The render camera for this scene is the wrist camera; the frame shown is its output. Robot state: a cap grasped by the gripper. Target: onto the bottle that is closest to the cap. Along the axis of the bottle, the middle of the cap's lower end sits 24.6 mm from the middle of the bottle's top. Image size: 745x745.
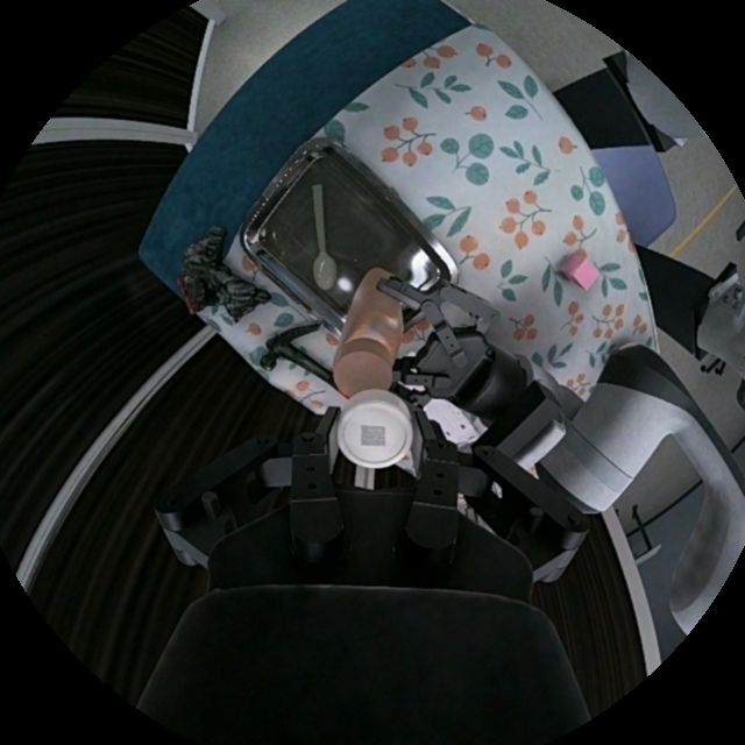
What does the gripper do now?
Swing the cap's rear end 19 deg away from the camera, pivoting on its leading end. Move the cap 10.1 mm left and 13.6 mm towards the camera. Then slide it straight on.
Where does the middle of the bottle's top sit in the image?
(362, 377)
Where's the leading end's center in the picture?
(375, 422)
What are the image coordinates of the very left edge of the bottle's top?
(332, 374)
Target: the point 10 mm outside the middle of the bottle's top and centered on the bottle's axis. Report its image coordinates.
(361, 387)
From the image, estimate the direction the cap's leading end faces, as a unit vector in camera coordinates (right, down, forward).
[0.02, -0.26, 0.96]
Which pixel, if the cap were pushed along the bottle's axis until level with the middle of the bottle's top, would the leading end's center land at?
(376, 396)
